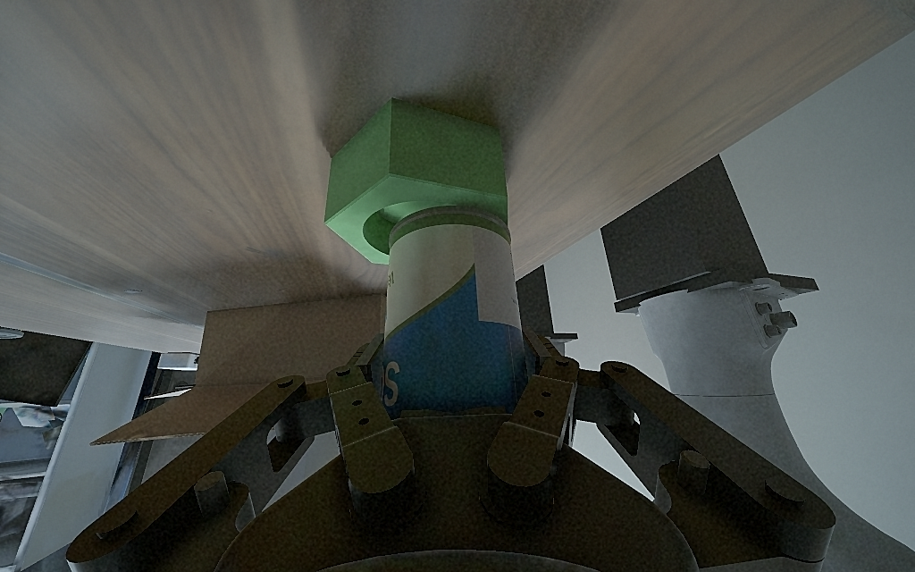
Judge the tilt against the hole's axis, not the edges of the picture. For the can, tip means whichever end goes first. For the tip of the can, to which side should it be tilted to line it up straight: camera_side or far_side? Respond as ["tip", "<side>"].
["tip", "camera_side"]
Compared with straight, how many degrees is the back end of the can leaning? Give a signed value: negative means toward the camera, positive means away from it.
-4°
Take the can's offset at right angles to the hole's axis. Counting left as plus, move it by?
13.1 mm
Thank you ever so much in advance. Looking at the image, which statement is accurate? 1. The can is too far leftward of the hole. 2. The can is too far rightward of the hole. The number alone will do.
2
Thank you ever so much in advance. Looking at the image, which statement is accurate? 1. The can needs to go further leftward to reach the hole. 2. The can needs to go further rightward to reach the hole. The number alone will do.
1
